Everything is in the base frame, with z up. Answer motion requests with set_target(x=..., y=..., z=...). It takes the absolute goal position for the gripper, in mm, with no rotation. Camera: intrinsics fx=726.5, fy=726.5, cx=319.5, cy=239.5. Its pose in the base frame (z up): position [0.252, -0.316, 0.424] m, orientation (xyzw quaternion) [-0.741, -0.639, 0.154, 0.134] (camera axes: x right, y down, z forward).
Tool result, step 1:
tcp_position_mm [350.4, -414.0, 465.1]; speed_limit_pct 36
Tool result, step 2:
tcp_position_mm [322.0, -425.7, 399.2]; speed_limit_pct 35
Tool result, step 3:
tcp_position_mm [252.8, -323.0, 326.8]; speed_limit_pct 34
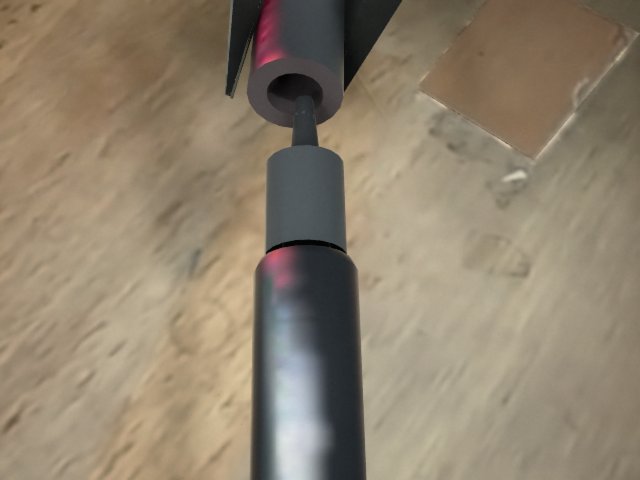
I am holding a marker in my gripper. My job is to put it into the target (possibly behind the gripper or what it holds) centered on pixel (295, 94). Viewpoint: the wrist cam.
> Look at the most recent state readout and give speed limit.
34%

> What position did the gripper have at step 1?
[350.4, -414.0, 465.1]

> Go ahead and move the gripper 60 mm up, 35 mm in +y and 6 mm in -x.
set_target(x=246.8, y=-288.0, z=386.8)

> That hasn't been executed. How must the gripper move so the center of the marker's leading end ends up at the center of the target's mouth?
set_target(x=251.3, y=-324.3, z=326.4)
